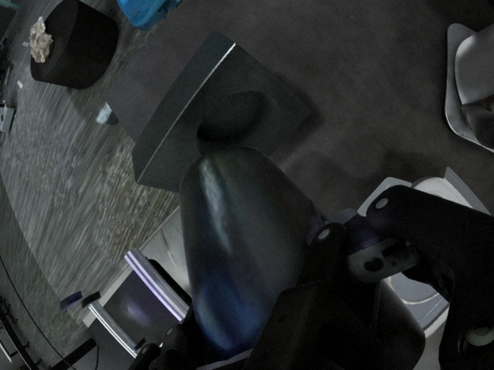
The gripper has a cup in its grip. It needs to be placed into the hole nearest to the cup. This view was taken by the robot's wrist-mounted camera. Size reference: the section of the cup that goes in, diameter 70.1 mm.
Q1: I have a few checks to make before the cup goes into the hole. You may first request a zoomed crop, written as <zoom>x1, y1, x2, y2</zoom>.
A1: <zoom>0, 30, 290, 320</zoom>
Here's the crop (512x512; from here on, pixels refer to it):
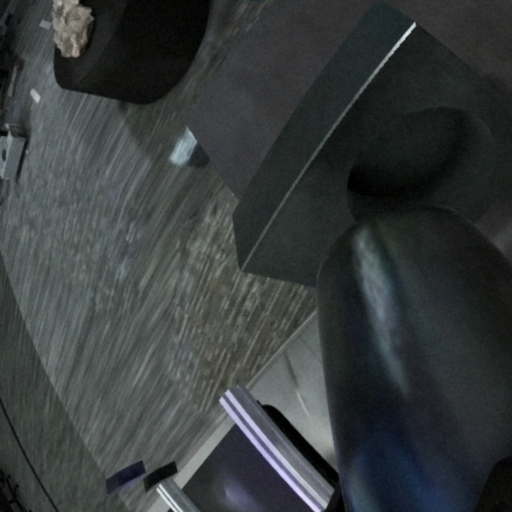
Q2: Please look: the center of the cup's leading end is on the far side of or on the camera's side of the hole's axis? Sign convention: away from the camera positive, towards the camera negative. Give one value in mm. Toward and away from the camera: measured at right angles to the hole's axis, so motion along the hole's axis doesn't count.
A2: -16.5
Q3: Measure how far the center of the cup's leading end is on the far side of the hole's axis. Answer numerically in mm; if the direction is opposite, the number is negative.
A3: -16.5
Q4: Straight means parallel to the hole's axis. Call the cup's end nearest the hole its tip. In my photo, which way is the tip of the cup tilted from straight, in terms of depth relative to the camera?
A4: Away from the camera
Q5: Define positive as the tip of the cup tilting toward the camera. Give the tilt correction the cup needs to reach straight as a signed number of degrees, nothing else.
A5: 3
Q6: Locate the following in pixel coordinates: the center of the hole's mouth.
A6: (425, 179)
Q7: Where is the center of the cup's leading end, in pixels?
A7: (398, 269)
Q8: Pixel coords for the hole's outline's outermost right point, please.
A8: (494, 140)
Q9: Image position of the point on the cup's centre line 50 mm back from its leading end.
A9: (457, 390)
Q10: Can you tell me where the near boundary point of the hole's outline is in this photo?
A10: (395, 120)
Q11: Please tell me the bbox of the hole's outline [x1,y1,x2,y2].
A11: [346, 107, 495, 239]
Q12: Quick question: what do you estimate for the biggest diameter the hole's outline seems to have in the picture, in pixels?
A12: 162 px
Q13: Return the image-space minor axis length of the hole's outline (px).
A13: 116 px
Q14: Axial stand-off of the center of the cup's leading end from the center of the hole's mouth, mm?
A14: 49.0 mm
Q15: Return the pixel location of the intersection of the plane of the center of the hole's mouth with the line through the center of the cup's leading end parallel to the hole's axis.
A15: (357, 188)
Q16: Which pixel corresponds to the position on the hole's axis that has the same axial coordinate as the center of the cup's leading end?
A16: (476, 253)
